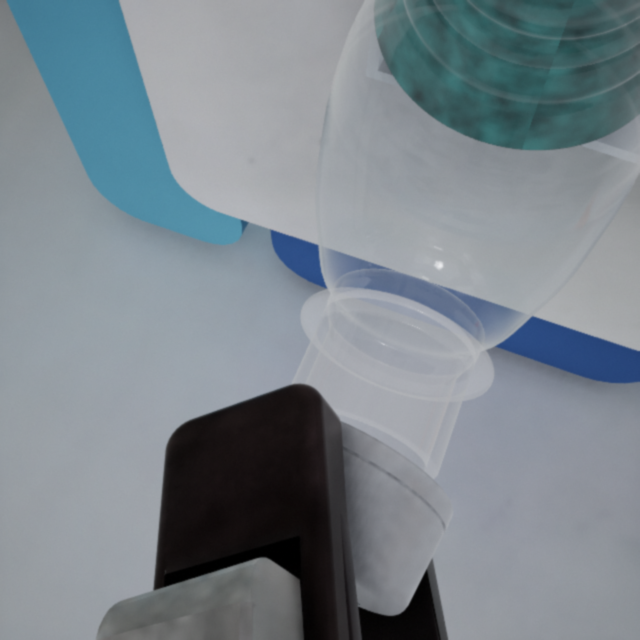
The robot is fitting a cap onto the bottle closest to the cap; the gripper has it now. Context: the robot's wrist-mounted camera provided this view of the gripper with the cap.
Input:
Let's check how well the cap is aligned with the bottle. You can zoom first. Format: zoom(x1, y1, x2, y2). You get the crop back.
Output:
zoom(140, 270, 510, 640)
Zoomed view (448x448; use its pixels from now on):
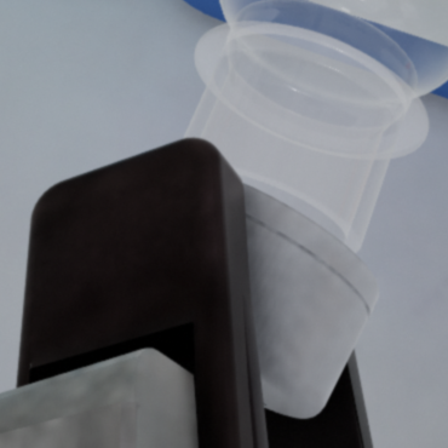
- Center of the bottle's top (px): [261, 213]
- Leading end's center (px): [256, 233]
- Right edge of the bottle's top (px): [359, 253]
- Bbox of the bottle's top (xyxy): [167, 162, 361, 259]
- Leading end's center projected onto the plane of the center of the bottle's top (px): [263, 214]

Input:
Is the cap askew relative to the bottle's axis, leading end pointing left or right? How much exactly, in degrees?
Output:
Right, 6°

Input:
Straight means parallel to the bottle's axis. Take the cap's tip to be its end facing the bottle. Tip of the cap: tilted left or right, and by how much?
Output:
Right by 6°

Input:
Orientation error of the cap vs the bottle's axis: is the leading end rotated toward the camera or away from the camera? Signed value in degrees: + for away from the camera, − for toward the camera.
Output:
0
